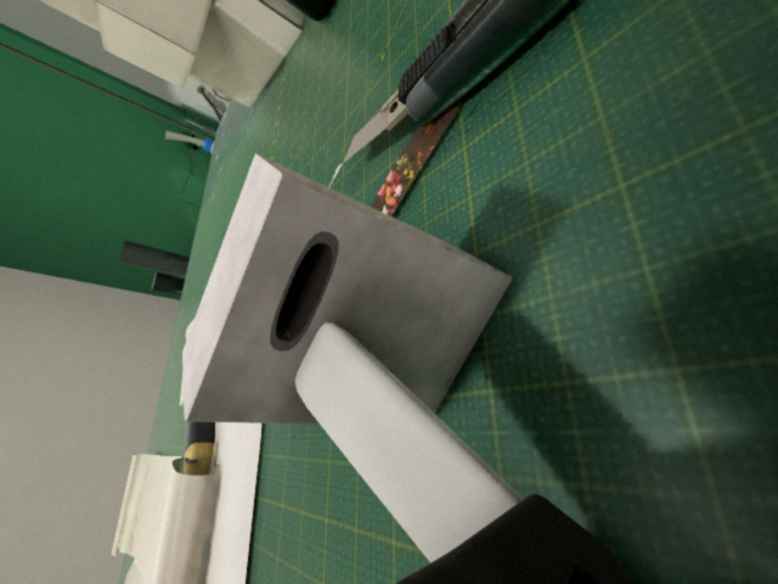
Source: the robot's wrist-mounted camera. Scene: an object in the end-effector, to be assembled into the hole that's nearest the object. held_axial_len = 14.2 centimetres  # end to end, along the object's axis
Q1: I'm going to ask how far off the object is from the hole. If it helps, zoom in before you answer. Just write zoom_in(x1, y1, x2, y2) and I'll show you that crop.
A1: zoom_in(120, 154, 550, 584)
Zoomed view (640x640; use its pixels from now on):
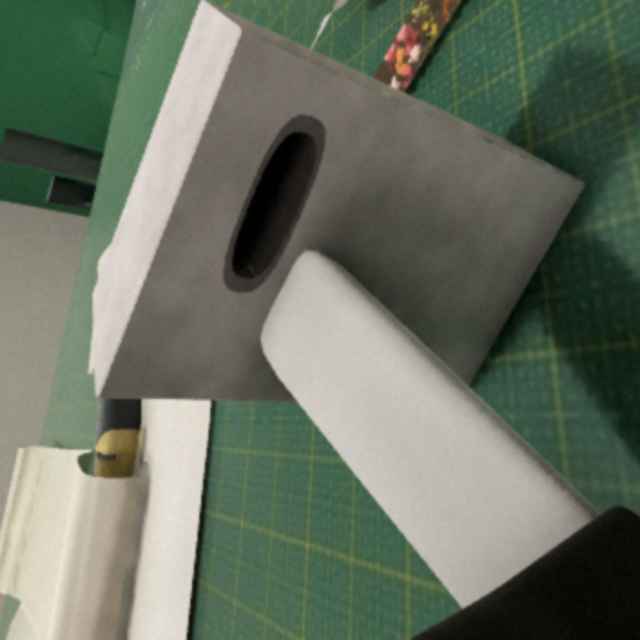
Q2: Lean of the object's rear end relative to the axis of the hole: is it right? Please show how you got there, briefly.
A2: Leading end at (281, 292)
50 mm back along its center line: (501, 534)
If it were straight, that would be at (421, 561)
The difference has a component of 86.6 px right
At about 8.87 px/mm, that's 86.6 / 8.87 = 9.8 mm
Its rear end leans asin(9.8 / 50) = 11° that way, so its leading end points left
=> yes
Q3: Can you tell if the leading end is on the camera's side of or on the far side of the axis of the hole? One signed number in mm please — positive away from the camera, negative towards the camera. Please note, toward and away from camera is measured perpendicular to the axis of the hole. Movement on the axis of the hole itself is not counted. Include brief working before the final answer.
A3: Leading end at (281, 292), hole at (273, 208)
Gap along the axis ≈ 0.8 mm
Pushed straight in, it lands at (279, 290)
Its miss has a component of 74.1 px away from the camera
Scale that way ≈ 4.88 px/mm
Offset = 74.1 / 4.88 = 15.2 mm
=> 15.2
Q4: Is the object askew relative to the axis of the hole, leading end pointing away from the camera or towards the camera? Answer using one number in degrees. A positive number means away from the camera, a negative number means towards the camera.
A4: -19
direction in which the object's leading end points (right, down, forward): [-0.68, -0.55, 0.48]
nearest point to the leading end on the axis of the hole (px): (275, 210)
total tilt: 22 deg
